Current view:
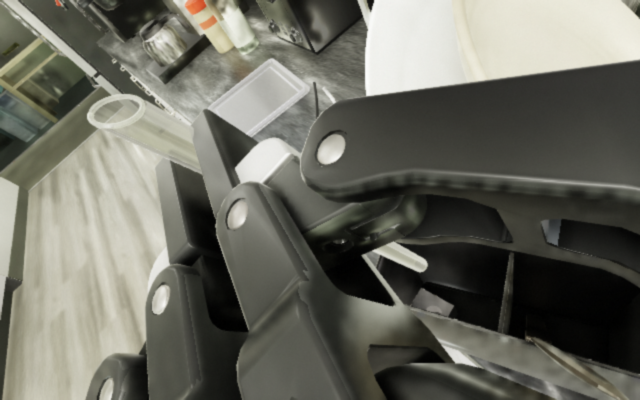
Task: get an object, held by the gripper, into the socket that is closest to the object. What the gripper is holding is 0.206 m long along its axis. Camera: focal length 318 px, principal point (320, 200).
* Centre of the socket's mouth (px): (433, 313)
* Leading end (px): (420, 265)
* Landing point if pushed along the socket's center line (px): (441, 305)
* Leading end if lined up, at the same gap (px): (410, 275)
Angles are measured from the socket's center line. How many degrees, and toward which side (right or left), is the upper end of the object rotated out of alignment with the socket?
12.6° to the left
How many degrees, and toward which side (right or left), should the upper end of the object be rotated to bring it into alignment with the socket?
12.6° to the right
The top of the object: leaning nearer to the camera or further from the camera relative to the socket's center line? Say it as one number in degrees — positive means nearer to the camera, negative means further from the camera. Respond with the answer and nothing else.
8.3
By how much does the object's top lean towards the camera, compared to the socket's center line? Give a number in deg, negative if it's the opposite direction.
8.3
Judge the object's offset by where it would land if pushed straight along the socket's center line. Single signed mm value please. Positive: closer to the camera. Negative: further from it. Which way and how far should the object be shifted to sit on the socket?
3
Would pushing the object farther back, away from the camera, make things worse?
Yes
